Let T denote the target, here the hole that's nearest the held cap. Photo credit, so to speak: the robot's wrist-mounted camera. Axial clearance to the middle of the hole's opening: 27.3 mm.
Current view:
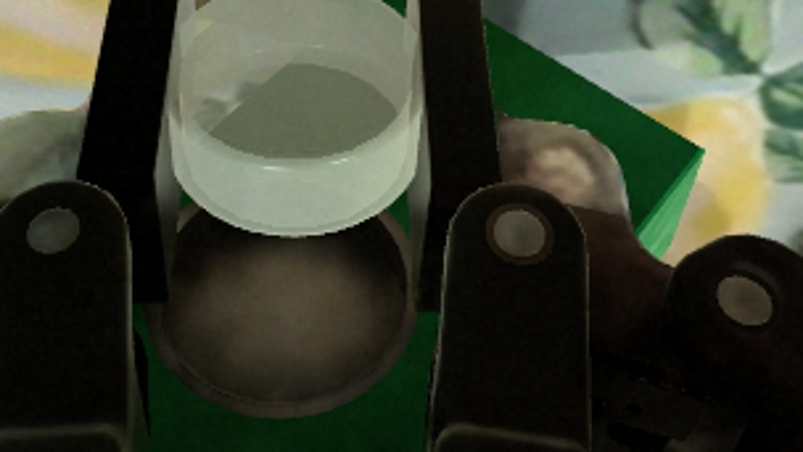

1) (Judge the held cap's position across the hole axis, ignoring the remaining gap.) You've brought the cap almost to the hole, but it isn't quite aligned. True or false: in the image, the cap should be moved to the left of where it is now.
True

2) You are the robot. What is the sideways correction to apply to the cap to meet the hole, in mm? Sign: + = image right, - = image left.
-2.1 mm

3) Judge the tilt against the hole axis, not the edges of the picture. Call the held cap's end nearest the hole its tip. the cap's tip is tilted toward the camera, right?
yes

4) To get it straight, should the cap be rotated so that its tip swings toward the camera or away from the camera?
Away from the camera

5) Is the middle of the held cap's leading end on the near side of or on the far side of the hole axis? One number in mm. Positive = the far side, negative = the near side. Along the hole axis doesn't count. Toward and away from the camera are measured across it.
1.9

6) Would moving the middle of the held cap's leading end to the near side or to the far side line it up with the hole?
Near side
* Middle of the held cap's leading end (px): [296, 140]
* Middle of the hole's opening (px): [282, 284]
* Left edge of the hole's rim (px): [156, 290]
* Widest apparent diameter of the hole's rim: 251 px
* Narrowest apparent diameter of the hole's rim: 222 px
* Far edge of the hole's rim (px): [280, 180]
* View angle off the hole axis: 30°
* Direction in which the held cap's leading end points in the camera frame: [-0.02, 0.77, 0.64]
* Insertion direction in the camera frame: [-0.02, 0.69, 0.73]
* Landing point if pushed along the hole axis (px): [299, 270]
